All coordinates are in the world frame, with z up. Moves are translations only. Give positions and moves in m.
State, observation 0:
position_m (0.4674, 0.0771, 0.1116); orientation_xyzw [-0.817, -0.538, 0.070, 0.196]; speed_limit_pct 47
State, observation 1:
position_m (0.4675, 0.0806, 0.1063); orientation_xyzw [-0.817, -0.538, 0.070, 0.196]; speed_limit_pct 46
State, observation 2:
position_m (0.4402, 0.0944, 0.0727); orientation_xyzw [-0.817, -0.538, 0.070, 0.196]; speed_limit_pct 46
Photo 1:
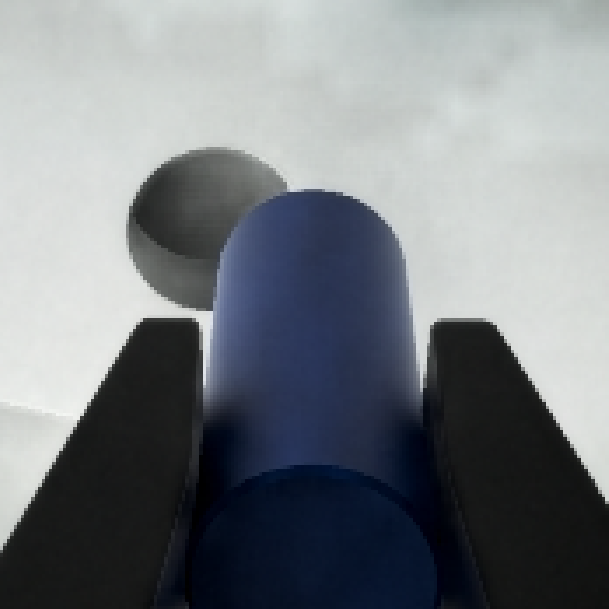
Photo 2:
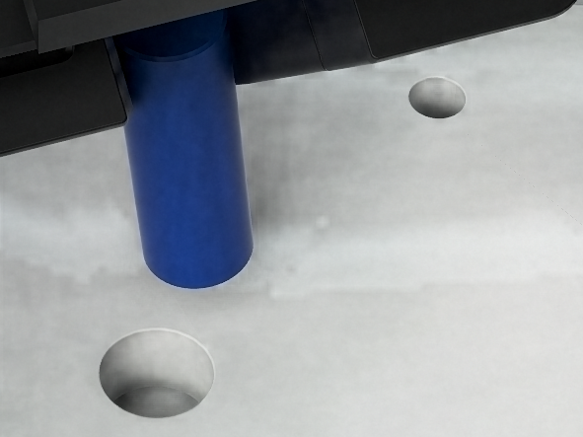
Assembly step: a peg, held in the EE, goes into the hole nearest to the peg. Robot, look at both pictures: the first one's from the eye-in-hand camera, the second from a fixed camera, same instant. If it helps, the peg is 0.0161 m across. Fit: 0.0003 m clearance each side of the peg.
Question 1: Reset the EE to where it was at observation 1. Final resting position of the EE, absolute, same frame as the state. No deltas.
(0.4675, 0.0806, 0.1063)
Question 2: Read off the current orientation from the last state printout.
[-0.817, -0.538, 0.070, 0.196]
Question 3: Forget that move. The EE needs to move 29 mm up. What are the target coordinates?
(0.4402, 0.0944, 0.1017)
